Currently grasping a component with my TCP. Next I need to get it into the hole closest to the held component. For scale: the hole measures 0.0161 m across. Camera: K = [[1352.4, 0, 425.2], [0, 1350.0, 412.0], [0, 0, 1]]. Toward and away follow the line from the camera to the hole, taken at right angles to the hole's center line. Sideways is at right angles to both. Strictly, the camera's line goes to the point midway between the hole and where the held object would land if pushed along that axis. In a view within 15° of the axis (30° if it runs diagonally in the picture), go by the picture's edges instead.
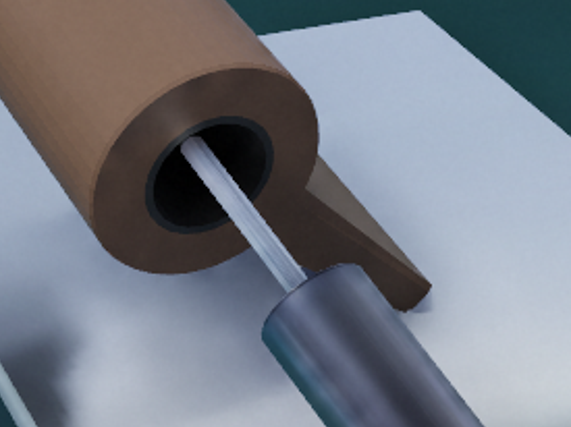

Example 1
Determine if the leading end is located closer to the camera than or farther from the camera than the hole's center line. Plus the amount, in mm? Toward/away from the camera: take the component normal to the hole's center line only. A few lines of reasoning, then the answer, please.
Leading end at [189, 142], hole at [210, 176]
Gap along the axis ≈ 0.7 mm
Pushed straight in, it lands at [186, 139]
Its miss has a component of 44.2 px closer to the camera
Scale that way ≈ 5.63 px/mm
Offset = 44.2 / 5.63 = 7.9 mm
=> 7.9 mm closer

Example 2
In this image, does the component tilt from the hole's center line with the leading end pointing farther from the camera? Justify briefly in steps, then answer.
Leading end at [189, 142]
30 mm back along its center line: [328, 325]
If it were straight, that would be at [312, 298]
The difference has a component of 37.7 px farther from the camera
At about 5.07 px/mm, that's 37.7 / 5.07 = 7.4 mm
Its tail end leans asin(7.4 / 30) = 14° that way, so its leading end points closer to the camera
=> no

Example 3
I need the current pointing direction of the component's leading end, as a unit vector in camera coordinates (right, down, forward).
[-0.59, -0.77, 0.26]

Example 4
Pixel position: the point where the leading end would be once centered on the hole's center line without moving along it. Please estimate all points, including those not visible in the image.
[213, 180]
